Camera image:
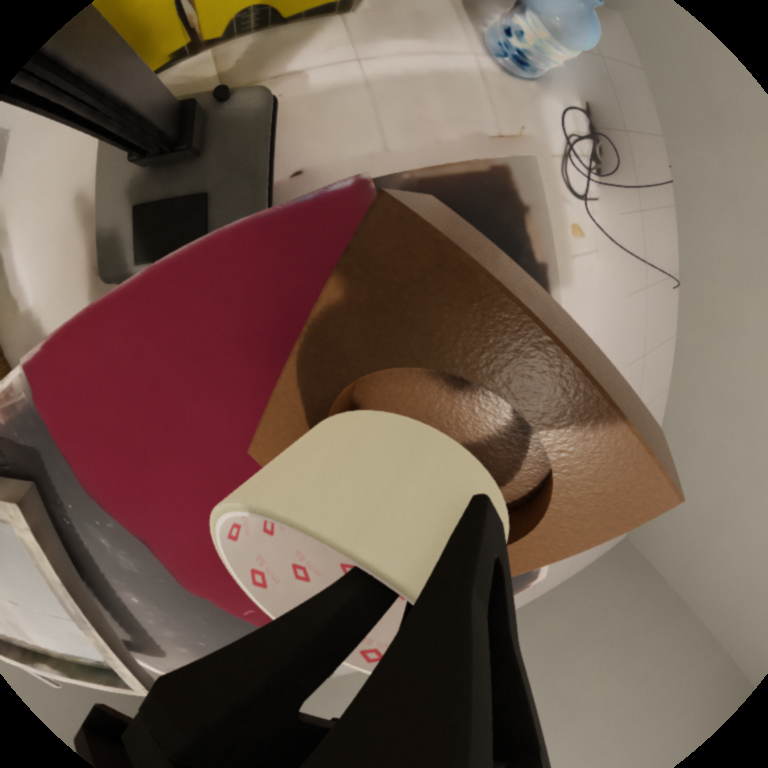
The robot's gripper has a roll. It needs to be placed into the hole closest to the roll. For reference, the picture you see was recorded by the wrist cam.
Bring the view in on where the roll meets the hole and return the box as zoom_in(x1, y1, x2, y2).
zoom_in(230, 180, 700, 650)
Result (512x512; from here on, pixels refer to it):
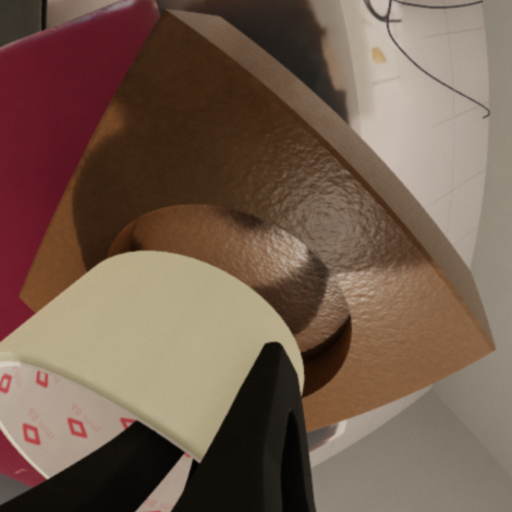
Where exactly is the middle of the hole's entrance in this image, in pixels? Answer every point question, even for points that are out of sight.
(216, 326)
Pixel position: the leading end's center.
(176, 363)
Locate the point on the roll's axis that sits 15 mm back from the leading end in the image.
(157, 393)
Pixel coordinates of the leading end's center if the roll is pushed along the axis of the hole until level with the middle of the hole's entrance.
(192, 337)
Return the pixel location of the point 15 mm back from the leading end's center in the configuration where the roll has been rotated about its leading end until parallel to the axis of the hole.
(156, 396)
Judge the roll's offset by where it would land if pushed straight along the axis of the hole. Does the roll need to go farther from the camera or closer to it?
Closer to the camera, by 12 mm.
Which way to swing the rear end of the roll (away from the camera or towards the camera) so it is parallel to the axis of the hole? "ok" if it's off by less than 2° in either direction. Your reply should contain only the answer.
Away
